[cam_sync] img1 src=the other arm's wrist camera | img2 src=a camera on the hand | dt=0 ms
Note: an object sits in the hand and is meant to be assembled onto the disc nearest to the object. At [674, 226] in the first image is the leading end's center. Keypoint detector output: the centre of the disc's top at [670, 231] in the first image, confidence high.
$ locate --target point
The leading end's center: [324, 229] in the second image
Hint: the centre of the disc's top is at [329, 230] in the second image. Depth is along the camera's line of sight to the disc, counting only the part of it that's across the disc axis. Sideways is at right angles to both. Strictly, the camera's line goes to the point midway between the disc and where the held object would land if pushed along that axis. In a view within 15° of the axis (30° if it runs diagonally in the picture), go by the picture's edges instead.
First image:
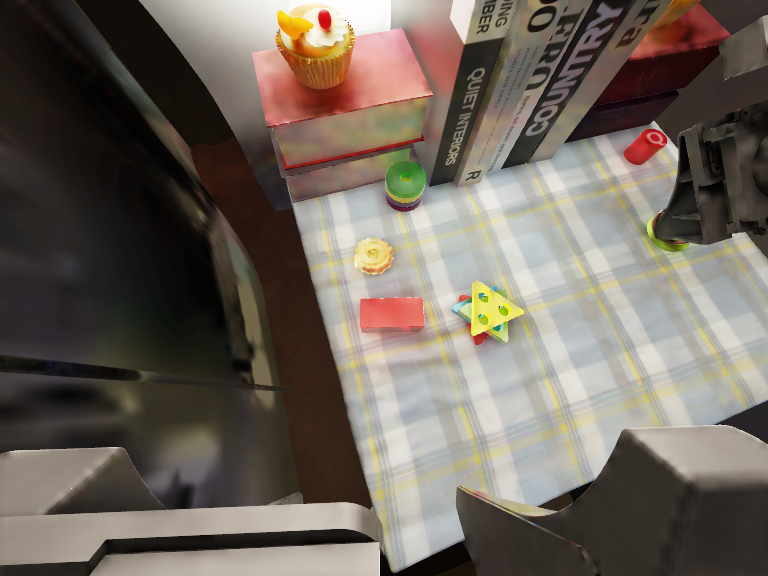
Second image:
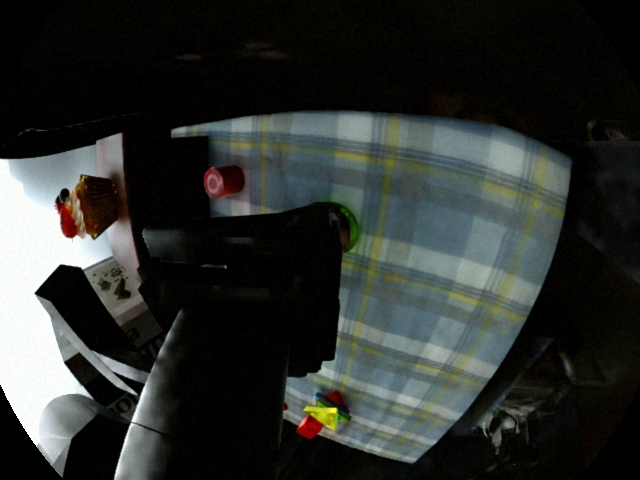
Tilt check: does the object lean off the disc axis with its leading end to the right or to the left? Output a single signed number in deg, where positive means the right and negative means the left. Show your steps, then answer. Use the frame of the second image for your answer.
Leading end at [324, 229]
10 mm back along its center line: [319, 235]
If it were straight, that would be at [318, 233]
The difference has a component of 0.9 px to the right
At about 1.21 px/mm, that's 0.9 / 1.21 = 0.7 mm
Its rear end leans asin(0.7 / 10) = 4° that way, so its leading end points to the left
Final answer: -4
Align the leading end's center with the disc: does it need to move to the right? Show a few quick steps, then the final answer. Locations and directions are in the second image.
Leading end at [324, 229], disc at [329, 230]
Gap along the axis ≈ 4.5 mm
Pushed straight on, it lands at [326, 227]
Its miss has a component of 3.0 px to the left
Scale that way ≈ 1.15 px/mm
Offset = 3.0 / 1.15 = 2.6 mm
Final answer: yes
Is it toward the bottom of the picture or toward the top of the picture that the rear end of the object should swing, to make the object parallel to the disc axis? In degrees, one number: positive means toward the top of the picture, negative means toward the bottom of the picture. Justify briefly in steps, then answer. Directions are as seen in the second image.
Leading end at [324, 229]
10 mm back along its center line: [319, 235]
If it were straight, that would be at [318, 233]
The difference has a component of 2.2 px toward the bottom of the picture
At about 1.25 px/mm, that's 2.2 / 1.25 = 1.8 mm
Its rear end leans asin(1.8 / 10) = 10° that way, so its leading end points toward the top of the picture
Final answer: 10
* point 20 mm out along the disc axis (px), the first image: [688, 221]
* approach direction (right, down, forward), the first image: [-0.02, 0.33, 0.95]
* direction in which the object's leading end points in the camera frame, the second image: [0.36, -0.49, 0.80]
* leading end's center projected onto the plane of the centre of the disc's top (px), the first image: [670, 228]
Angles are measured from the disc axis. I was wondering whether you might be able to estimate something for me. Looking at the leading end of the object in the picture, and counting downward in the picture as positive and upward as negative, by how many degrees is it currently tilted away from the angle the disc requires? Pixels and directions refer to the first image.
-3°
